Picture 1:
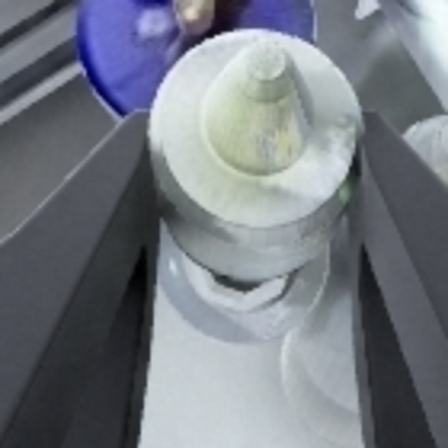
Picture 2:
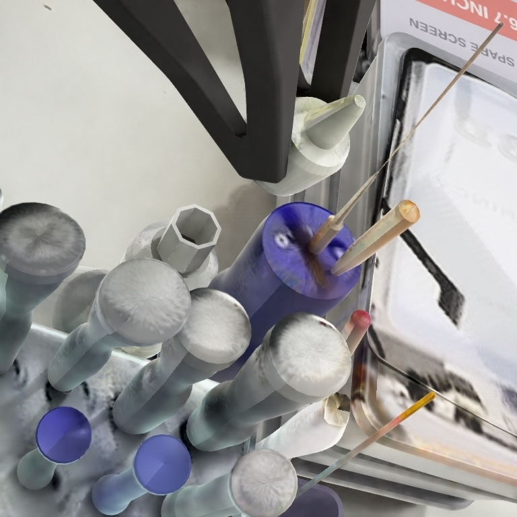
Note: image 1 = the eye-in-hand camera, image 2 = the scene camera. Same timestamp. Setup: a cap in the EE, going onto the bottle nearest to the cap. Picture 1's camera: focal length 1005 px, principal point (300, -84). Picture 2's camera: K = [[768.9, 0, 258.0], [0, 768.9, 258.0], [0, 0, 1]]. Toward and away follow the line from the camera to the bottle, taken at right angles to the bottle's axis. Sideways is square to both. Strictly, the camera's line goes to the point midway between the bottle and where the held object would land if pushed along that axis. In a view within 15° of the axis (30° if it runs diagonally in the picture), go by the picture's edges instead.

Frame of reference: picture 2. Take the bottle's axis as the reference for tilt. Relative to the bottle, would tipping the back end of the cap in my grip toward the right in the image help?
No
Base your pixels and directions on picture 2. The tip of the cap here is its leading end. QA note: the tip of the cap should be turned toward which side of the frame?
Right
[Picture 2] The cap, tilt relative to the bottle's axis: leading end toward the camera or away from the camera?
away
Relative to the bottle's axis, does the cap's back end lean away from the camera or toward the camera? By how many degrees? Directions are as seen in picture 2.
toward, 5°
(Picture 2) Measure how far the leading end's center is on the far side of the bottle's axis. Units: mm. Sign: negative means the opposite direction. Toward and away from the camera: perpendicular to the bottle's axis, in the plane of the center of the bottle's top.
-4.8
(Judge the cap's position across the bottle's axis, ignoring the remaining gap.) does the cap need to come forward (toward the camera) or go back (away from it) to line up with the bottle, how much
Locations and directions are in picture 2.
back, 4.8 mm
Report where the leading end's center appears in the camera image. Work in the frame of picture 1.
(250, 184)
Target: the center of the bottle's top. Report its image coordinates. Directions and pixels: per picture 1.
(241, 254)
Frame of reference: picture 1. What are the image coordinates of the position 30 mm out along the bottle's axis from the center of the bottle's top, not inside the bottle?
(236, 264)
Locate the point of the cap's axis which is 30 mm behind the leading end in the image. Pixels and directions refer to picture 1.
(255, 92)
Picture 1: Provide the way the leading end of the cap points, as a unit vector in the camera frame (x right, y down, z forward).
[-0.06, 0.51, 0.86]
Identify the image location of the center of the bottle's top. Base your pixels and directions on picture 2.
(196, 226)
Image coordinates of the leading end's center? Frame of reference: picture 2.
(275, 159)
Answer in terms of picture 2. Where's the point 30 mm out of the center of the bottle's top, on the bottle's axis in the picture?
(226, 178)
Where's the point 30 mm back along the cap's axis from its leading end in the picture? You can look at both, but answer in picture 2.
(340, 117)
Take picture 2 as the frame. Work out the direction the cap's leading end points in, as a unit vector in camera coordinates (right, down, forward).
[-0.53, 0.26, 0.81]
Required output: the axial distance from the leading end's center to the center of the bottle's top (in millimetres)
54.5 mm
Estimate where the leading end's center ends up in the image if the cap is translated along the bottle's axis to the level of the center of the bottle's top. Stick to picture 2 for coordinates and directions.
(213, 250)
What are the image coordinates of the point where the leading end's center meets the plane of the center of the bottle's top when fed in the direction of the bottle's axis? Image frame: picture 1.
(254, 191)
